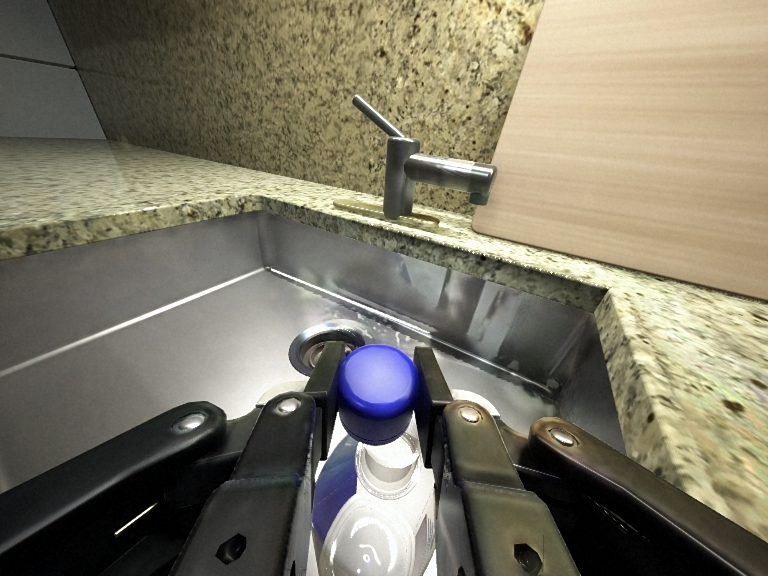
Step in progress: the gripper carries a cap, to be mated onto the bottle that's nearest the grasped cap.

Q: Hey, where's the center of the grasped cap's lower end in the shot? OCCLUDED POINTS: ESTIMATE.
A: [375, 405]
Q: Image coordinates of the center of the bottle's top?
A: [392, 433]
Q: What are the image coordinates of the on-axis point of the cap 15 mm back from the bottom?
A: [377, 384]
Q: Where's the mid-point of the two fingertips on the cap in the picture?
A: [377, 366]
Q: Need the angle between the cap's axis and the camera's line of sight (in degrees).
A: 29
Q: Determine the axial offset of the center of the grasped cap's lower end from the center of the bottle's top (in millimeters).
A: 12
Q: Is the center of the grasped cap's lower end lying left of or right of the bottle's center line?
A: Left
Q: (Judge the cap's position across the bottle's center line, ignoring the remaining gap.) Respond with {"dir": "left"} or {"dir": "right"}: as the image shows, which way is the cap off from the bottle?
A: {"dir": "left"}
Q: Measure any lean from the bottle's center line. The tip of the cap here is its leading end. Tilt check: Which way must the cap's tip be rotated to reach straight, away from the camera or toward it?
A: The tip must be rotated 4° toward the camera.
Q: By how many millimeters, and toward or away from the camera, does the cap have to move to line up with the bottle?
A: 3 mm toward the camera.
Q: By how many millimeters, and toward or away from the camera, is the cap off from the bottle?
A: 3 mm away from the camera.
